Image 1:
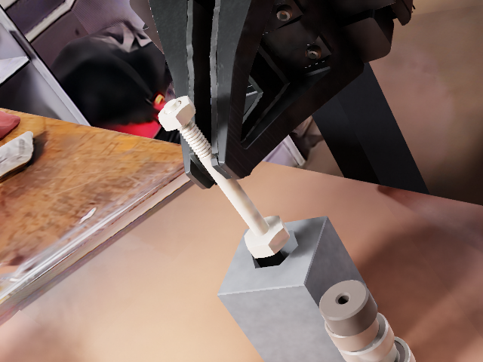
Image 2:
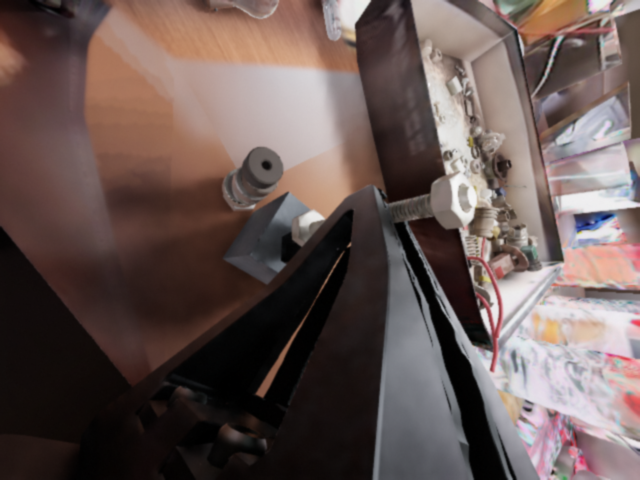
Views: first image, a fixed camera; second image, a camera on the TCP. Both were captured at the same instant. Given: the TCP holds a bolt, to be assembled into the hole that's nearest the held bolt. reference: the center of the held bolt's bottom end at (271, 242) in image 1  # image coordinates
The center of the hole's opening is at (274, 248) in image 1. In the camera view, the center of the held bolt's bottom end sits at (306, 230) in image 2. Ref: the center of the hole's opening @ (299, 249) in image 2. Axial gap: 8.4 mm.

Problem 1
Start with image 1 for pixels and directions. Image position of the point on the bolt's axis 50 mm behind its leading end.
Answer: (196, 139)

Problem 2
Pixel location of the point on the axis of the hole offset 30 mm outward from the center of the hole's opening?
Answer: (236, 190)

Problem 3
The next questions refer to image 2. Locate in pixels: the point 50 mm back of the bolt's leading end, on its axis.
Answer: (408, 209)

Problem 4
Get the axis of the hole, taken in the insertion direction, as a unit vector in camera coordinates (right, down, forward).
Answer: [-0.55, 0.09, 0.83]

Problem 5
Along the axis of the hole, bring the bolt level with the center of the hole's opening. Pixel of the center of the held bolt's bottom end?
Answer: (297, 233)

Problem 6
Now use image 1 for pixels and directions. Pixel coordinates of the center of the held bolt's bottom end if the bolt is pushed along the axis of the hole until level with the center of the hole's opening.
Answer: (281, 258)

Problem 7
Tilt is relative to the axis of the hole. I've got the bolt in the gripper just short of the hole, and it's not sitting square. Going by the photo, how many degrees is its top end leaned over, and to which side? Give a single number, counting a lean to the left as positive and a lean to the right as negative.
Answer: 3°

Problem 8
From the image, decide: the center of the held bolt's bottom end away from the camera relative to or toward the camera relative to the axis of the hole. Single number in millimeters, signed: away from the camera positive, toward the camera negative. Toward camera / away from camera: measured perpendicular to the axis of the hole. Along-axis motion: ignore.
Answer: -8
